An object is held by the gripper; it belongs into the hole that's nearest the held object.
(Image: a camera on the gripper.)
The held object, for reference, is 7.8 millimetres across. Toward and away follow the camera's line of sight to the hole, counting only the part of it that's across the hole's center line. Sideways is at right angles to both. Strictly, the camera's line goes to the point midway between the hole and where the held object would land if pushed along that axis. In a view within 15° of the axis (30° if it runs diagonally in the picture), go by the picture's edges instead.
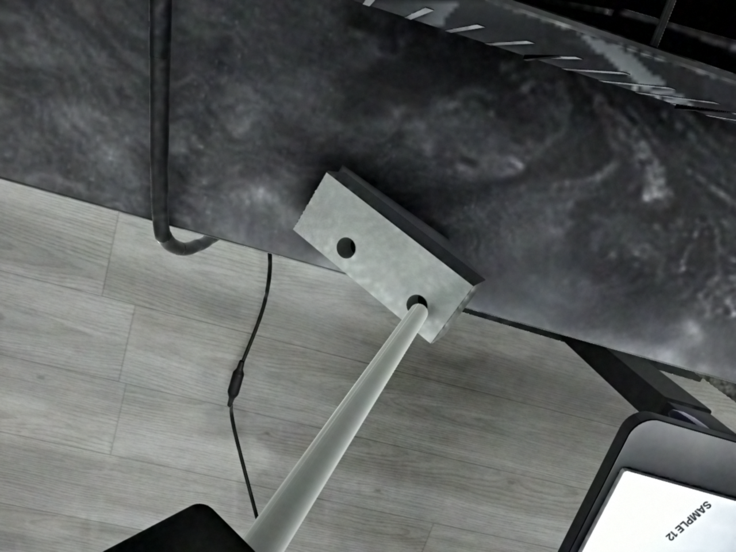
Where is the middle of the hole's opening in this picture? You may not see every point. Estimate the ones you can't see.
[416, 305]
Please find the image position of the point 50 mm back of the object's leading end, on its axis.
[390, 354]
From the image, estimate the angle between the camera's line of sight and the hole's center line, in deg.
23 degrees
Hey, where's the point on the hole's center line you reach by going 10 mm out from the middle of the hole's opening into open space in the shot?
[408, 309]
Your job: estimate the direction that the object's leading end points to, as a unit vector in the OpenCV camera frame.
[0.27, -0.23, 0.94]
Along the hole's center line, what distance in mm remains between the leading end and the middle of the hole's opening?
5 mm
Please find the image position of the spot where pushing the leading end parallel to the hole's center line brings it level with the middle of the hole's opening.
[422, 310]
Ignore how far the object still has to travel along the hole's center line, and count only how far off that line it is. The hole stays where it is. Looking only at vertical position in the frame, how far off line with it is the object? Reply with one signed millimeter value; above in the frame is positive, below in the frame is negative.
-3 mm
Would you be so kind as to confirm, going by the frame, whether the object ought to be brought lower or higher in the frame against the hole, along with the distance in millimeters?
Higher, 3 mm
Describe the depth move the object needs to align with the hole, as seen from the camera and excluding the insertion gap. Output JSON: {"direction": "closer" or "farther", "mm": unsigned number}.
{"direction": "farther", "mm": 1}
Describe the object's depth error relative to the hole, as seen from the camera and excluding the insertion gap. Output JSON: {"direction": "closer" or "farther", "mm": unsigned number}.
{"direction": "closer", "mm": 1}
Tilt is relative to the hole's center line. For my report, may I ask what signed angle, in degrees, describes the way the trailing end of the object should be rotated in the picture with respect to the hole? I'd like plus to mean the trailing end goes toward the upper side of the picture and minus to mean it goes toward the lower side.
+10°
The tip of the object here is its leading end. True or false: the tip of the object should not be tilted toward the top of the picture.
True
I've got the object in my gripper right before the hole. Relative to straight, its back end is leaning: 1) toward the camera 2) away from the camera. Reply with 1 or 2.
1
